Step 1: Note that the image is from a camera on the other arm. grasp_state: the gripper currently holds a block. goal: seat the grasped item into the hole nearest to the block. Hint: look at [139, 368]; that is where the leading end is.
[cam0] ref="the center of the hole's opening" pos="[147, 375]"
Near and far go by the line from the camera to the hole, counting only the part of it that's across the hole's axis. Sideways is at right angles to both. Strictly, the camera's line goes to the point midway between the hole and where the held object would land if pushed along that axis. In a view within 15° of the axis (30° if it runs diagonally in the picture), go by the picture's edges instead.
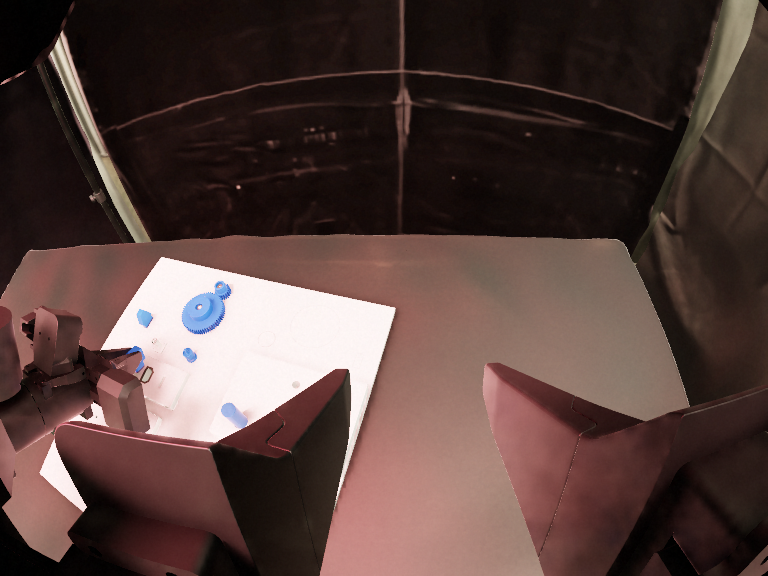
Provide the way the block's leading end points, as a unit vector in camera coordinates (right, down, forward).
[-0.07, 0.84, 0.53]

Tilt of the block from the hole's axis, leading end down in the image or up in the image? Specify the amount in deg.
down, 20 degrees

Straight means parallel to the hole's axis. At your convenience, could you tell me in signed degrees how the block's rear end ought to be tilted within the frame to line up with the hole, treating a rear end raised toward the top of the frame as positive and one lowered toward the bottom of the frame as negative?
-20°

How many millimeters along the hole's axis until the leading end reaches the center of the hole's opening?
18.8 mm

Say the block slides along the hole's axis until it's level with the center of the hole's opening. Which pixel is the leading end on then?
[147, 375]
